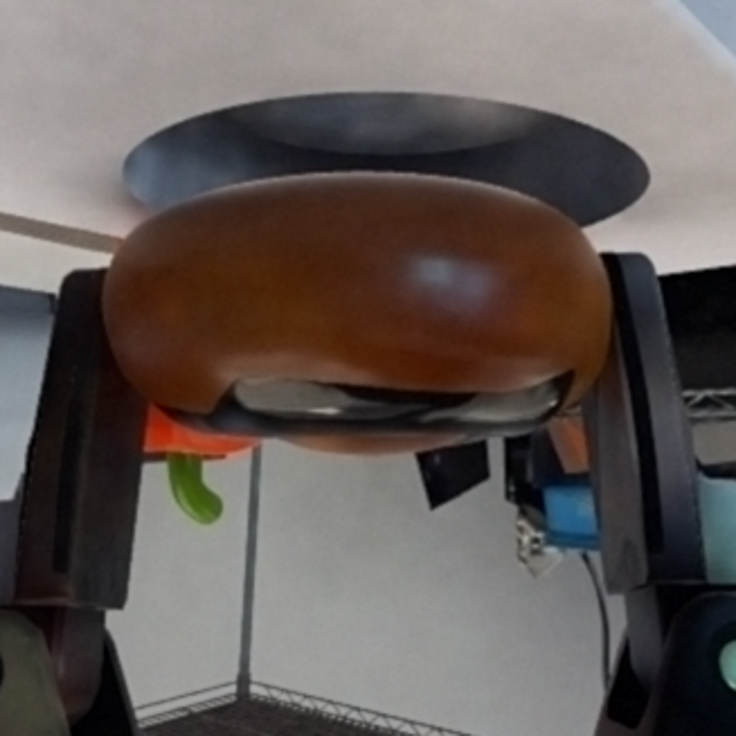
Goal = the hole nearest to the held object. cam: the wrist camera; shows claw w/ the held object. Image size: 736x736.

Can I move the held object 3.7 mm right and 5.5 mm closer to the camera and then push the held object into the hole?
Yes. It's already straight, so go ahead.
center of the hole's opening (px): (385, 196)
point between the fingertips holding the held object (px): (359, 254)
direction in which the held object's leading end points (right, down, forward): [-0.03, -0.96, 0.29]
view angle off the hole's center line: 73°
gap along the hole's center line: 2.2 mm
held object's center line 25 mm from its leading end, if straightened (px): (354, 418)
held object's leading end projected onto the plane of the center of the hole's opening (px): (356, 208)
